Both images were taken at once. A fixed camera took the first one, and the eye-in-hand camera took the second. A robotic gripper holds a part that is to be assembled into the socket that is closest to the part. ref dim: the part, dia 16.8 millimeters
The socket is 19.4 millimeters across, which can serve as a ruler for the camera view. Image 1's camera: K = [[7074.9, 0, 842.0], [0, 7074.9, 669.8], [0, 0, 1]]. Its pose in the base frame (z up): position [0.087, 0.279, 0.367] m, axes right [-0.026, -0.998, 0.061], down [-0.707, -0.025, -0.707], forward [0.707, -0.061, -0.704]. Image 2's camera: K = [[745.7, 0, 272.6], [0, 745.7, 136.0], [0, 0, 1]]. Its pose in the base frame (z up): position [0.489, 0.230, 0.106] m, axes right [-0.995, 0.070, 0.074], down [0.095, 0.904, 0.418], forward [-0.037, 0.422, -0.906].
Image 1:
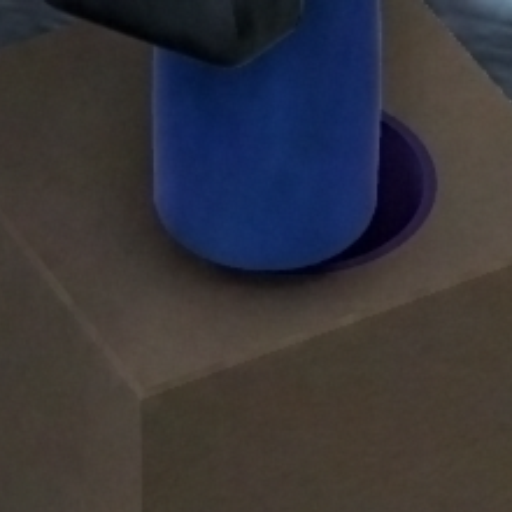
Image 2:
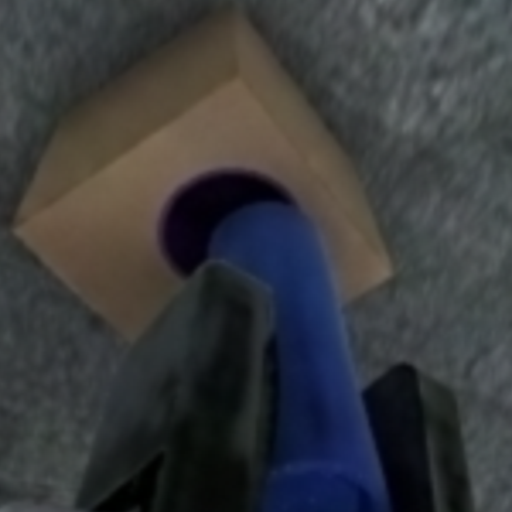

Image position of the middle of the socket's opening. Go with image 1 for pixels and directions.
[296, 181]
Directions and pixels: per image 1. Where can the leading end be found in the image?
[265, 196]
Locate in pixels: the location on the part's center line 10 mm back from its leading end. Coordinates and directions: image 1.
[267, 95]
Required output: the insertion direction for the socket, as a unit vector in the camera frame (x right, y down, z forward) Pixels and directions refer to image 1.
[-0.06, 0.71, 0.70]
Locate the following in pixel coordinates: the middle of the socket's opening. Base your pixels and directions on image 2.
[231, 233]
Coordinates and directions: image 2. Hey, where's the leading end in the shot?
[265, 252]
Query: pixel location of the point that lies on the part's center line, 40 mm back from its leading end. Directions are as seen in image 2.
[298, 484]
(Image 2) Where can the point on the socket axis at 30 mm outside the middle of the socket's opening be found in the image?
[237, 381]
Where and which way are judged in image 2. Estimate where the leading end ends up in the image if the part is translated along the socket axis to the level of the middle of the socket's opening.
[264, 242]
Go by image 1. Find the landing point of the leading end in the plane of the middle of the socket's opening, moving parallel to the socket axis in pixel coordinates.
[265, 221]
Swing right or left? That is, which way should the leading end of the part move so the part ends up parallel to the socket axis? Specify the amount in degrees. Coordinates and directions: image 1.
right, 0.4°
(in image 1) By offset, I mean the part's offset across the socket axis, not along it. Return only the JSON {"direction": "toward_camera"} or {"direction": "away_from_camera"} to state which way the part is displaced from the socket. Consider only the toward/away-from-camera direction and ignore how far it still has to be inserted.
{"direction": "toward_camera"}
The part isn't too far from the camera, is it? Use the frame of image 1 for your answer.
No, it isn't.
